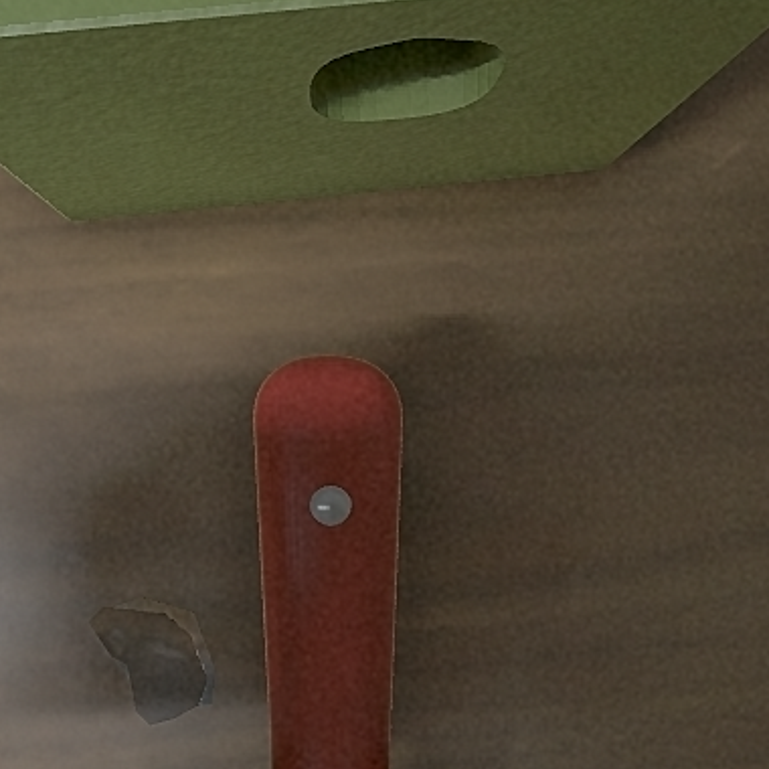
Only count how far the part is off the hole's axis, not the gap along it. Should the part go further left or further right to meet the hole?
right

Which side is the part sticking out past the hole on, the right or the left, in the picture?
left

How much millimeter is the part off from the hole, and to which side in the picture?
10.8 mm to the left

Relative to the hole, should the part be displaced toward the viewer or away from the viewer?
Away from the viewer

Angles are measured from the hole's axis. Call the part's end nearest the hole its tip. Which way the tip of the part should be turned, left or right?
It should be turned to the left.
